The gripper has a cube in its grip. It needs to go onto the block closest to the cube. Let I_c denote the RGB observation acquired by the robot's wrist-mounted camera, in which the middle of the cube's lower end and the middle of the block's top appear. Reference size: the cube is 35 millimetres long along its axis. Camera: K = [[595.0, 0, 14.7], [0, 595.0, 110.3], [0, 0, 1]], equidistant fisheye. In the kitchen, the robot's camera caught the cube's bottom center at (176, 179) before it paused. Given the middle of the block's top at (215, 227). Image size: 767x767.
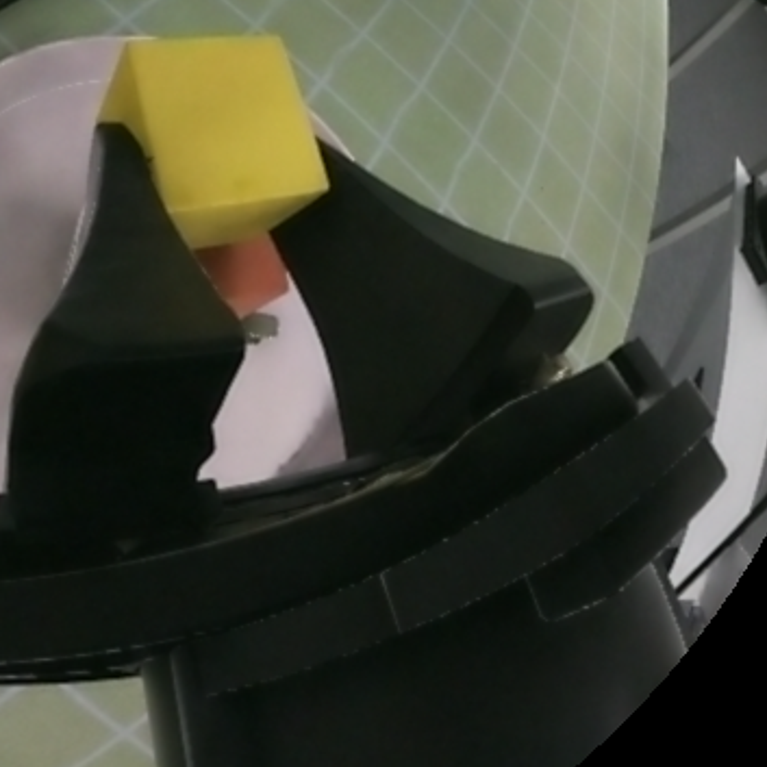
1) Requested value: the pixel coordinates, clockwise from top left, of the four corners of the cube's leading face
(94, 119), (224, 109), (257, 239), (118, 260)
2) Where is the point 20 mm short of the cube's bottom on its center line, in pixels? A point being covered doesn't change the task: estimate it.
(205, 144)
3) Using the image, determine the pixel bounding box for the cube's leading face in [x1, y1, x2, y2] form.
[94, 109, 257, 260]
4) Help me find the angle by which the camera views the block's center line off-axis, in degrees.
28 degrees
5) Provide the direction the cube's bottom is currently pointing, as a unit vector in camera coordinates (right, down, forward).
[-0.05, 0.45, 0.89]
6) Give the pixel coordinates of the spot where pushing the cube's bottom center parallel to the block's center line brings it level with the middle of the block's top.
(171, 187)
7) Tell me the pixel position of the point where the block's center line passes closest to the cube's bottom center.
(221, 220)
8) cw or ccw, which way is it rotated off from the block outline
ccw
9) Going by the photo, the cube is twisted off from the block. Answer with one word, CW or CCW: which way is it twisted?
CCW
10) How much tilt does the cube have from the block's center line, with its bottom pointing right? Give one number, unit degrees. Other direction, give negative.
-1
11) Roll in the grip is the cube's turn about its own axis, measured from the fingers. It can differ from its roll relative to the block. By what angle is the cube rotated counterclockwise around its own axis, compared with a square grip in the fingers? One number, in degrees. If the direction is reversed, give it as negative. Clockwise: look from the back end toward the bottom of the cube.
6
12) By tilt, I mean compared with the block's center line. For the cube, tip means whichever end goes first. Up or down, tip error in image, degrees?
Up 3°
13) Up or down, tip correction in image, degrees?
Down 3°
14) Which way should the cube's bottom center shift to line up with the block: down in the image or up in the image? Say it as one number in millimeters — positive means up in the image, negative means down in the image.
-10
